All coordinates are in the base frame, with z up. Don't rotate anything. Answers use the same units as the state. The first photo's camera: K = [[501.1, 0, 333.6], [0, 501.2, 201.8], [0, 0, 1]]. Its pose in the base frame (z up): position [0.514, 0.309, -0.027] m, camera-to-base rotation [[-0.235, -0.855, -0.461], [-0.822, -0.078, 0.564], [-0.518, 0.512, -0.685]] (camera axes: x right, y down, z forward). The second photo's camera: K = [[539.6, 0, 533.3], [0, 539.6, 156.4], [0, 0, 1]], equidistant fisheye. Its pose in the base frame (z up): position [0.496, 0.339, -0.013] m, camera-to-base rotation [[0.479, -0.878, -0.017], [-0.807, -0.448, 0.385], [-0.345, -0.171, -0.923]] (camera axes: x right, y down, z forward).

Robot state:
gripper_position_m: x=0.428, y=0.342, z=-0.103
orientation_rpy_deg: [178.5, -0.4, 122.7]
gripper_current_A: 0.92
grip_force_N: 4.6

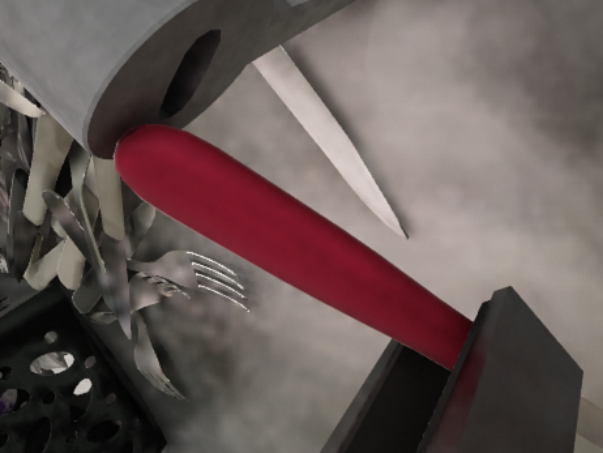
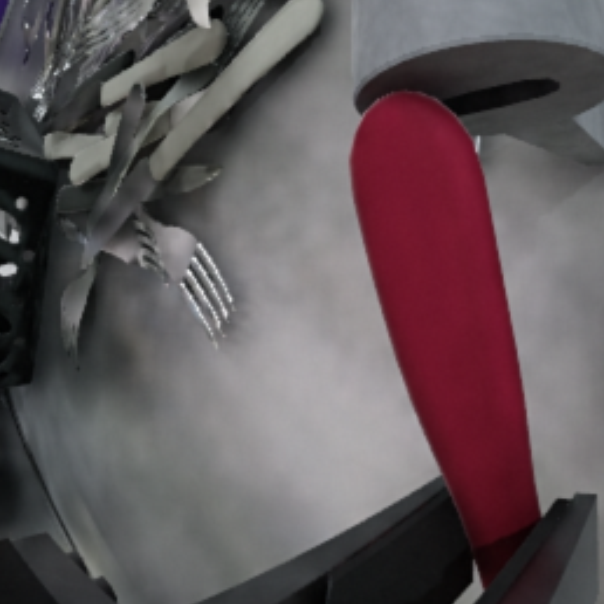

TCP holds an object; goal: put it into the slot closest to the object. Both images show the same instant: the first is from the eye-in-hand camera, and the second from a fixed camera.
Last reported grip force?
4.6 N
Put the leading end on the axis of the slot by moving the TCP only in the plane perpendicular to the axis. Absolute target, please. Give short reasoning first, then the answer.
Now at x=0.428, y=0.342, z=-0.103
Move by x=0.005, y=-0.006, z=-0.014
x: 0.428 + 0.005 = 0.433
y: 0.342 - 0.006 = 0.336
z: -0.103 - 0.014 = -0.117
So: x=0.433, y=0.336, z=-0.117
